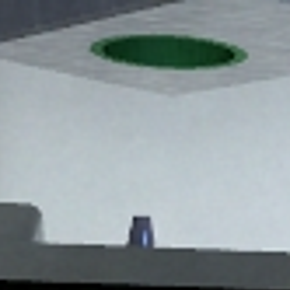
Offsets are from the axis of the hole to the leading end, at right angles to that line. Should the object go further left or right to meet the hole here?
right
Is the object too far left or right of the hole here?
left
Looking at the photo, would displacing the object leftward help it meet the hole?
No
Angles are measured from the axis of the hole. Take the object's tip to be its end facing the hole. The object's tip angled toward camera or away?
toward
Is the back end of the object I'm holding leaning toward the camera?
No.
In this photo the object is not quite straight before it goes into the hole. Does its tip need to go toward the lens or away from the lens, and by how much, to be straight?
Away from the lens, 4°
